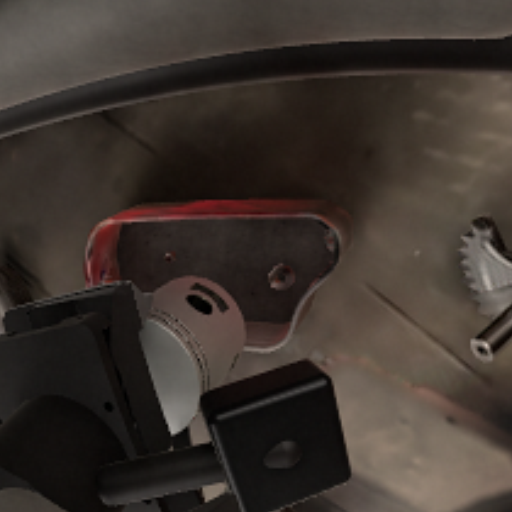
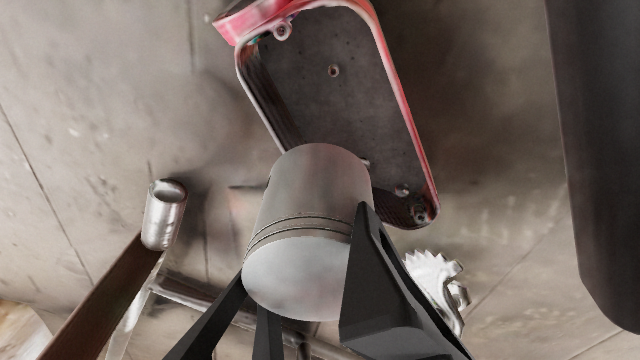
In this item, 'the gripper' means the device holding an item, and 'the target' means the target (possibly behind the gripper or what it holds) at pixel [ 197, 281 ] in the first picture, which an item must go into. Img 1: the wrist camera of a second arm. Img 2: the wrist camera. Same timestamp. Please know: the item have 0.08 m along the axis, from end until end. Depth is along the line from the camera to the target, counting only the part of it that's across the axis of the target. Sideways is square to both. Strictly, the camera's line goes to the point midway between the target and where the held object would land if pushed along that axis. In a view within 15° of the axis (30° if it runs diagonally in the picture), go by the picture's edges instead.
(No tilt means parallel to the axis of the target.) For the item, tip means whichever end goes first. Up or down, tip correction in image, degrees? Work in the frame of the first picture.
Up 2°
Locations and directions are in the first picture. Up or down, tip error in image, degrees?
Down 2°
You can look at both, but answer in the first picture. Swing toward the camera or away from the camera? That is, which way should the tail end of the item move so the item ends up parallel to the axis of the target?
away
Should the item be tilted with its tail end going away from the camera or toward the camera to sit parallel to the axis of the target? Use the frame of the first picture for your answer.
away
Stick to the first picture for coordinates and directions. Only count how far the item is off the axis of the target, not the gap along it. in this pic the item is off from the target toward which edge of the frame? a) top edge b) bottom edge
b
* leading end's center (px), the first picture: (195, 329)
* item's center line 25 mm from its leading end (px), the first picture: (178, 344)
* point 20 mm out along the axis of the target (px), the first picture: (184, 291)
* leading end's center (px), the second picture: (319, 186)
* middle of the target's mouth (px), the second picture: (348, 147)
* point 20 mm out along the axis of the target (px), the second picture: (347, 164)
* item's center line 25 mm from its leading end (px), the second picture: (317, 213)
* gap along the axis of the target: 24.8 mm
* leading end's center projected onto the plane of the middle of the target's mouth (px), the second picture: (323, 165)
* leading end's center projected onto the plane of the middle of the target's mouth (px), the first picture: (210, 314)
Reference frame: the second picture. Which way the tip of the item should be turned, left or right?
It should be turned to the right.
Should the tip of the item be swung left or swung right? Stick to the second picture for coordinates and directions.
It should be swung right.
